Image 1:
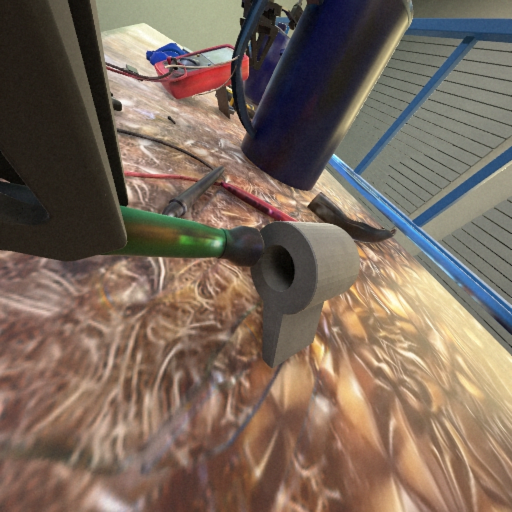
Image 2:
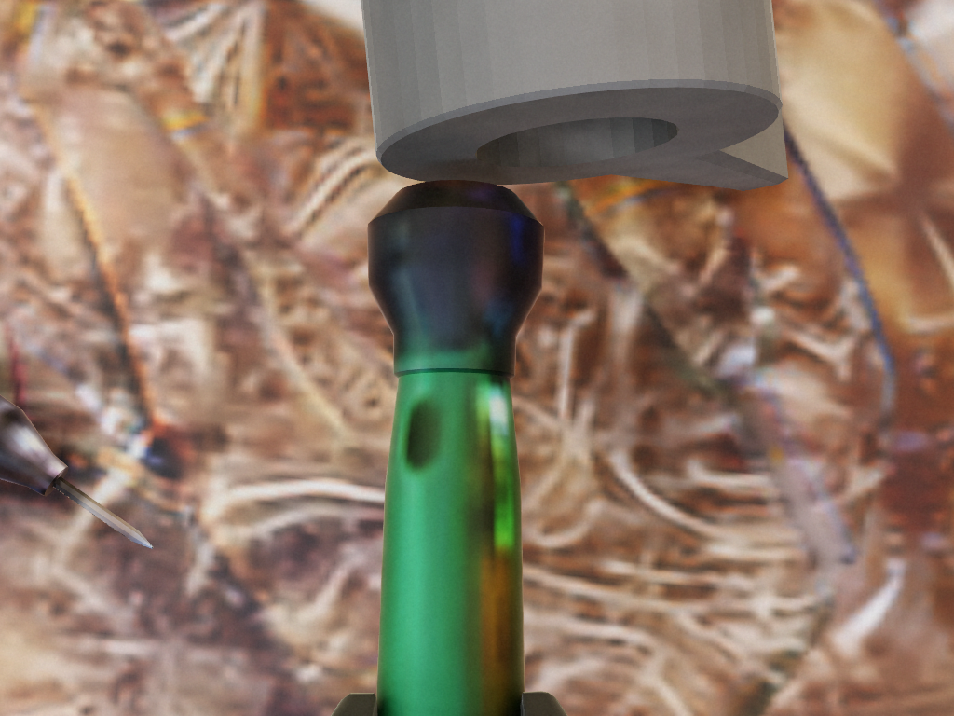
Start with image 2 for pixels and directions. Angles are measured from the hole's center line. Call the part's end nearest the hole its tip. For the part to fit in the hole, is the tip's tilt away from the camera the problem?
Yes
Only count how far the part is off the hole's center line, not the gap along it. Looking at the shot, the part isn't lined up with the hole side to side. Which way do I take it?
Right
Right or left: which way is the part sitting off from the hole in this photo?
left
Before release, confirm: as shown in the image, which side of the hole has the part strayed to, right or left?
Left
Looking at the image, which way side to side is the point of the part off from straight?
Right
